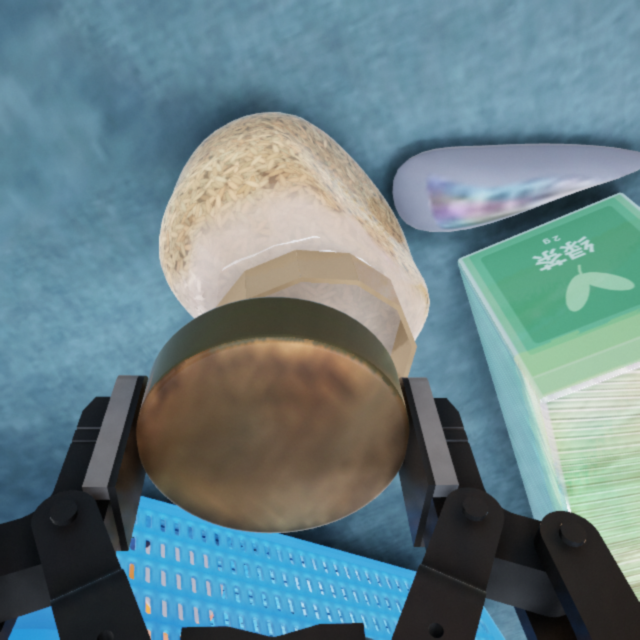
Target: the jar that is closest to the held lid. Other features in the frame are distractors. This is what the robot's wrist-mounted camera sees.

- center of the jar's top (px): [314, 364]
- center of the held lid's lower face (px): [275, 400]
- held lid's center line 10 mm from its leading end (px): [275, 426]
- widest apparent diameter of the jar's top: 206 px
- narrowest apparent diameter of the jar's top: 156 px
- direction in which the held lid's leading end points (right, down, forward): [-0.06, -0.56, 0.83]
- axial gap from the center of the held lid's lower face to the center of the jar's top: 14.1 mm
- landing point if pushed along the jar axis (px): [271, 365]
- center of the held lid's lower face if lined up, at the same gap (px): [320, 398]

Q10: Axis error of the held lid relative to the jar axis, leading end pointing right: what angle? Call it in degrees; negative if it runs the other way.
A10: +4

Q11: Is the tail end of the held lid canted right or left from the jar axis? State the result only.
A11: left

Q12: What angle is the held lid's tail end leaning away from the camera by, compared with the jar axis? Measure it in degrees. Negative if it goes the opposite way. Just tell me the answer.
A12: -3

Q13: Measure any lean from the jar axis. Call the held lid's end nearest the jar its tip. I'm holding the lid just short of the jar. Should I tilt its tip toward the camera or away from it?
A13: Toward the camera.

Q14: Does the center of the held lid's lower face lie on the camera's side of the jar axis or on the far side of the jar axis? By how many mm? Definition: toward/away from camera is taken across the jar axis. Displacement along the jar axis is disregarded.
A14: camera's side, 1.6 mm

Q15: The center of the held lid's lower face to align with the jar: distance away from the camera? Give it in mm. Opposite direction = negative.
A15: +1.6
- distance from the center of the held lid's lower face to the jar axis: 12.1 mm
